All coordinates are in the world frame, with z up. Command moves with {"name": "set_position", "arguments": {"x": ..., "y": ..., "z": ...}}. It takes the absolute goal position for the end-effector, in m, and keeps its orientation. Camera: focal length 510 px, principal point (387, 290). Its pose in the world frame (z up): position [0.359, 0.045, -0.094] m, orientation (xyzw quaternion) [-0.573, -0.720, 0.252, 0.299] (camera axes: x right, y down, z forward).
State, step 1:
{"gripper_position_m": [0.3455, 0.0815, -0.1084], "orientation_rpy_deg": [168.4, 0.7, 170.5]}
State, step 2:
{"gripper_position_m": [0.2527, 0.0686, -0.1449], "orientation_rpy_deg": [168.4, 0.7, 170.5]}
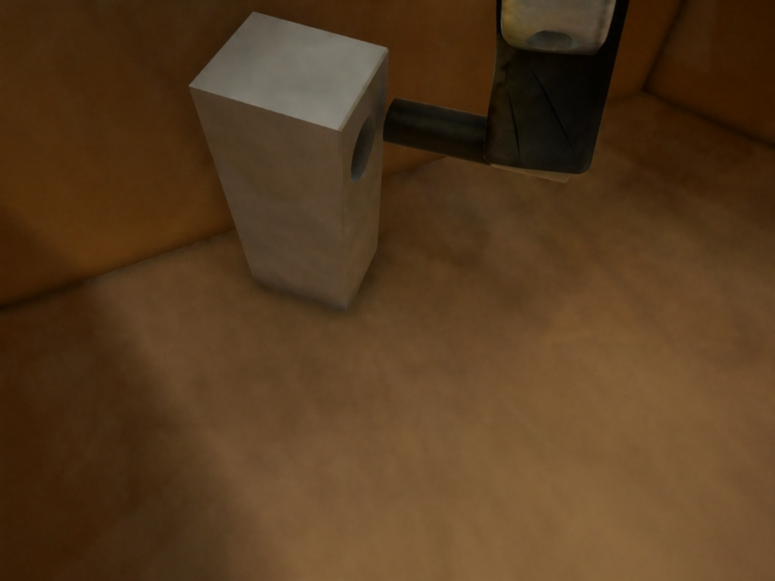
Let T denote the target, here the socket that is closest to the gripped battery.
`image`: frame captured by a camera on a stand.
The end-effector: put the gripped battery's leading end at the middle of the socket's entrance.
{"name": "set_position", "arguments": {"x": 0.2616, "y": 0.0648, "z": -0.1486}}
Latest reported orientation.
[168.4, 0.7, 170.5]
